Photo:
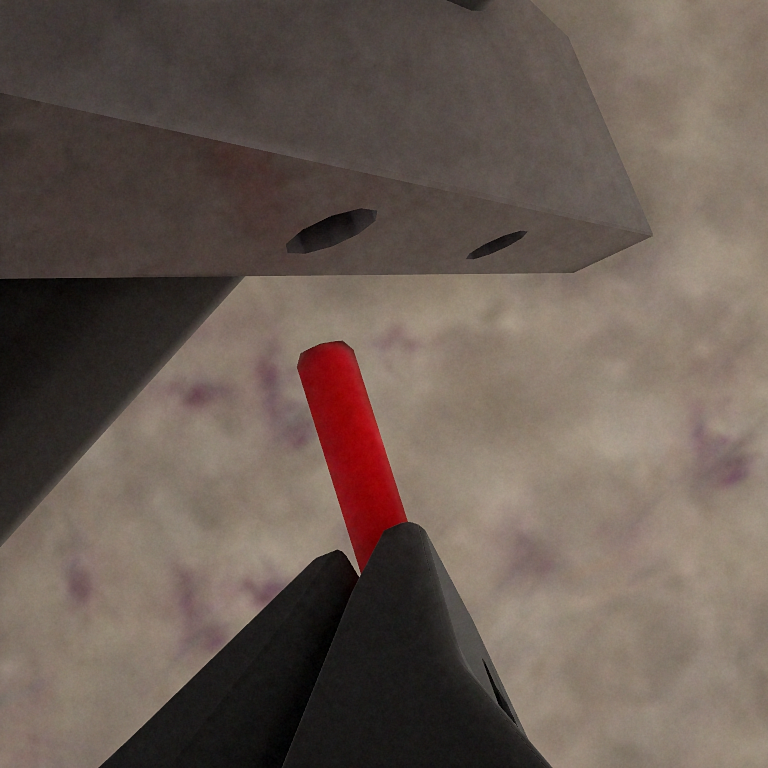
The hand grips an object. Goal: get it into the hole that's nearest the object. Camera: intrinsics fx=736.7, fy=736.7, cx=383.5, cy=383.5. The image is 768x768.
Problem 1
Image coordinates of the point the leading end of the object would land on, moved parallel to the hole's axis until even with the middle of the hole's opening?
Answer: [292, 272]

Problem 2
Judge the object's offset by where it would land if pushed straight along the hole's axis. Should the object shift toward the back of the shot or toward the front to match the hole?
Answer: Toward the front

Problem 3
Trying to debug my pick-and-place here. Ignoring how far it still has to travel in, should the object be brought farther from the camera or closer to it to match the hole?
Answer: Closer

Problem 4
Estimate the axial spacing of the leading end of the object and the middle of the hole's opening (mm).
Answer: 8 mm

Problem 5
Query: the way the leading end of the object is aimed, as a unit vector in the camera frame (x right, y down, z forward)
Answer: [-0.30, -0.95, 0.07]

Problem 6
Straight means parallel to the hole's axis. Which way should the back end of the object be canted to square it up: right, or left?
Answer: It should be canted right.

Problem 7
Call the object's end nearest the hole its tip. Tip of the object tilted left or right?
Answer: Right

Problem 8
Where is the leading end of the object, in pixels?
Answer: [320, 343]

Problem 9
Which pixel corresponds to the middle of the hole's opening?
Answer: [331, 232]
